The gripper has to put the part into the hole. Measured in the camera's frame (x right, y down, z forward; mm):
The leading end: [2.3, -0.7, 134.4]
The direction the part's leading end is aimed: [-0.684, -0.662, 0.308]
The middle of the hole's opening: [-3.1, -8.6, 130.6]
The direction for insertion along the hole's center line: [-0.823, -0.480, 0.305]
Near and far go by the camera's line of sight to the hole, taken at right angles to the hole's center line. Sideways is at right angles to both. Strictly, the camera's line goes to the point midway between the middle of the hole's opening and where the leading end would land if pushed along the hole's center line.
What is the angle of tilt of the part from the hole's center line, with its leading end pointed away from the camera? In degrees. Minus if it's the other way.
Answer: 1.1
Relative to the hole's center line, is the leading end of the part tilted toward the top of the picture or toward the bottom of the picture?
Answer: Up
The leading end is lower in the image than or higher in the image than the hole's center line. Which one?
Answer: Lower
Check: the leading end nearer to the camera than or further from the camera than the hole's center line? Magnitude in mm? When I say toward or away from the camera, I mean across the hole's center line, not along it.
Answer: Further, 6 mm
